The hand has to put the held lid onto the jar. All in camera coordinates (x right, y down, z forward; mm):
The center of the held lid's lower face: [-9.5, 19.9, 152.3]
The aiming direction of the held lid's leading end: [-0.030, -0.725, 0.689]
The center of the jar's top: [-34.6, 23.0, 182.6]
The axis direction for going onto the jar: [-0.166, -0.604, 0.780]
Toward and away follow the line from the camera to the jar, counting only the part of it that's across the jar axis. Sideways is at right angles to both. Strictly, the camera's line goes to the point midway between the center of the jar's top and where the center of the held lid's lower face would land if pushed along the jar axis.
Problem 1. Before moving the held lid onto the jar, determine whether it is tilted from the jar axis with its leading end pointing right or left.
Right

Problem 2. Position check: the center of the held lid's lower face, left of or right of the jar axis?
Right

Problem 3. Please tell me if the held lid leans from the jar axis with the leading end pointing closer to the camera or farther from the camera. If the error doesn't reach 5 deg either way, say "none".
Closer

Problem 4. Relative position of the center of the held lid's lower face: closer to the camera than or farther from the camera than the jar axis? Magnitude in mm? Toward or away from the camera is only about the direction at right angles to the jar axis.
Closer, 21.3 mm
